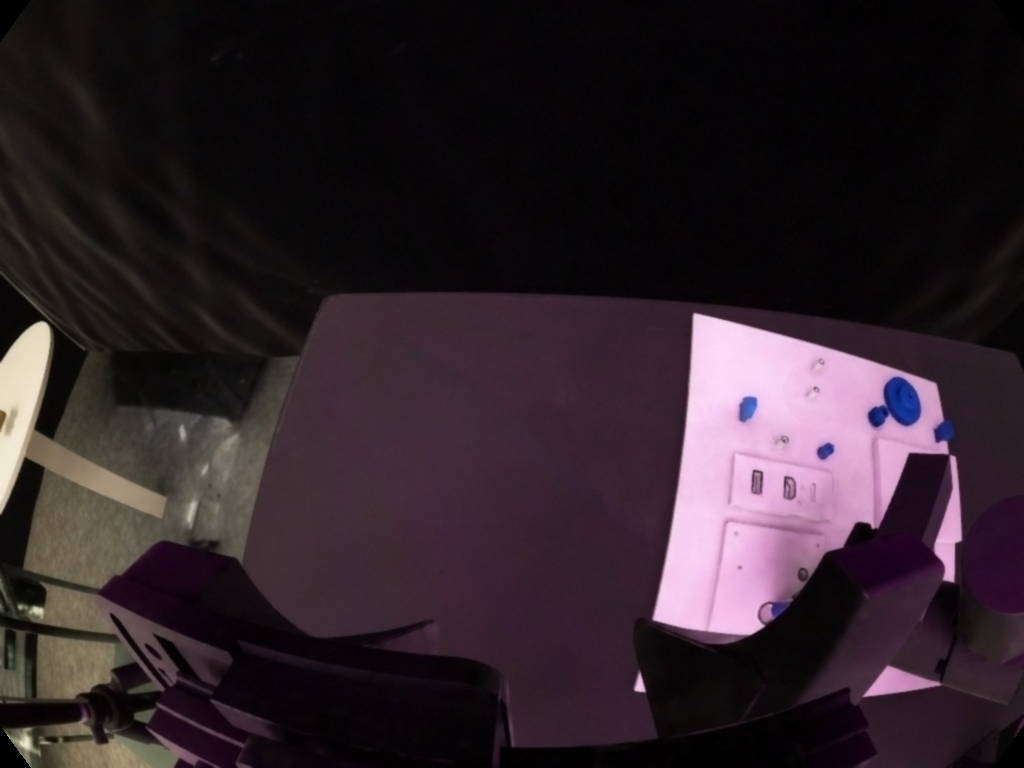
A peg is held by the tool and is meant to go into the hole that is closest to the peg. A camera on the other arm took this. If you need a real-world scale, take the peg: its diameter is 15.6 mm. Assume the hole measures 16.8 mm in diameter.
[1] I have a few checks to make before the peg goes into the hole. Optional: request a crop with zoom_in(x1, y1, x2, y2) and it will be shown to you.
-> zoom_in(720, 540, 820, 640)
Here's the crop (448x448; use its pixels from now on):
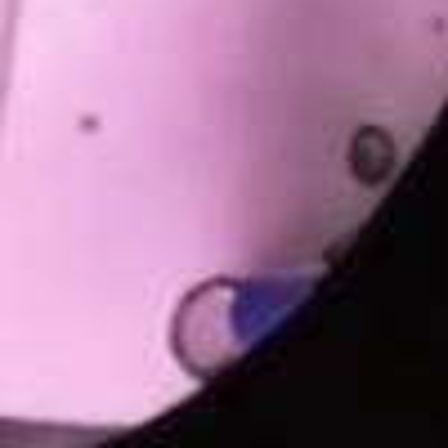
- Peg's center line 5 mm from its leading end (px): x=274, y=310
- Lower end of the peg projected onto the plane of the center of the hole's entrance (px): x=252, y=310
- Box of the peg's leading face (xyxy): [228, 271, 293, 349]
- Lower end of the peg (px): x=261, y=310
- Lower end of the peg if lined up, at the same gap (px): x=227, y=329
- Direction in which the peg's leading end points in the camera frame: [0.04, 0.45, 0.89]
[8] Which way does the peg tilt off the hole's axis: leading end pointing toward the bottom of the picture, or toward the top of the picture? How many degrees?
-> Unclear from this view: somewhere between 10° up and 18° down. A closer look or another angle would help.
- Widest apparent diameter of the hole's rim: 86 px
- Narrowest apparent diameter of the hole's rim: 70 px
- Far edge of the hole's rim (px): x=254, y=328
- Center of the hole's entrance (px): x=218, y=329
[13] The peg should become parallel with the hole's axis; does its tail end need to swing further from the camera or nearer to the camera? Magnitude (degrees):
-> Hard to tell from this view: probably between 23° nearer and 5° further. I'd look again from closer, or from another side.
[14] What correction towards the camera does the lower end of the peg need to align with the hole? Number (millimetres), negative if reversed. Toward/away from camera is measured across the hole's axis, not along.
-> 7.6
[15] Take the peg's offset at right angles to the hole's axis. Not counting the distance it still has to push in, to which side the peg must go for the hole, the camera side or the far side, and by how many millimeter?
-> To the camera side, 7.6 mm.
